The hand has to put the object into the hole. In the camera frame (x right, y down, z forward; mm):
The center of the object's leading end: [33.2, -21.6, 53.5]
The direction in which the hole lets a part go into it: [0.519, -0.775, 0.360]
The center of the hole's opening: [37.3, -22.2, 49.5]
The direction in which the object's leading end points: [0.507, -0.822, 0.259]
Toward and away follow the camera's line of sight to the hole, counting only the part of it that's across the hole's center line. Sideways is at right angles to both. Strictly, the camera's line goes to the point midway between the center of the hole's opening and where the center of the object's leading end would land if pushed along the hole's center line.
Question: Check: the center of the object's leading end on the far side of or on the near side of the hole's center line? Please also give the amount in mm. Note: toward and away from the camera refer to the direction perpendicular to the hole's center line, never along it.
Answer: 2.9 mm to the far side

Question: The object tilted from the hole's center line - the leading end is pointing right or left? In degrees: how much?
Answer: 0.8° right

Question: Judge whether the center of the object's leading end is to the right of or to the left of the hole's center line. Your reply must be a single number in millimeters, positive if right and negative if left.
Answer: -4.9

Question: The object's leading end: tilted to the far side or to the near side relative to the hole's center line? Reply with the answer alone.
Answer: near side
